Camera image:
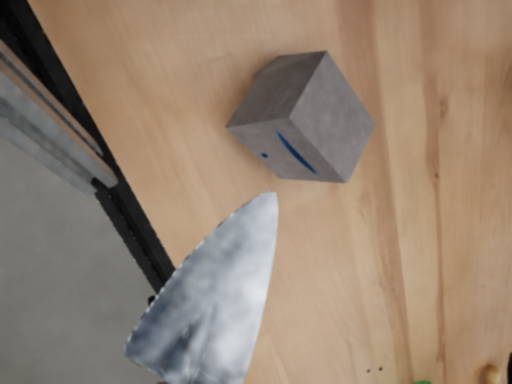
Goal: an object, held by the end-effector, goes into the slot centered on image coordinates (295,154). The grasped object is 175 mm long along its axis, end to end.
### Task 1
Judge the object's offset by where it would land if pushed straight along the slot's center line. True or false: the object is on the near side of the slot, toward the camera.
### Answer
True
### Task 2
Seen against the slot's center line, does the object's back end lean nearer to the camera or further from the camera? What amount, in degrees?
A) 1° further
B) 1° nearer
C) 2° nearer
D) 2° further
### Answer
C
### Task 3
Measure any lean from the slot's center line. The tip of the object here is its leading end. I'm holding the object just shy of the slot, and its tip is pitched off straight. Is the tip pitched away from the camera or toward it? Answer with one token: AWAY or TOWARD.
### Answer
AWAY
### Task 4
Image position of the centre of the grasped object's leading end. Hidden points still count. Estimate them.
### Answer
(274, 192)
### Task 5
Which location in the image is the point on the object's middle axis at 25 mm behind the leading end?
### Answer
(245, 246)
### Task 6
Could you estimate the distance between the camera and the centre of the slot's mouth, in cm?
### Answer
15.3 cm
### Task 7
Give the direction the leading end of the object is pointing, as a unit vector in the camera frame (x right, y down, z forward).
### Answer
[0.47, -0.83, 0.31]
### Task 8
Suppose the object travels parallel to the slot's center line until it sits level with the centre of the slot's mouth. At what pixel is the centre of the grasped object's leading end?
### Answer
(304, 137)
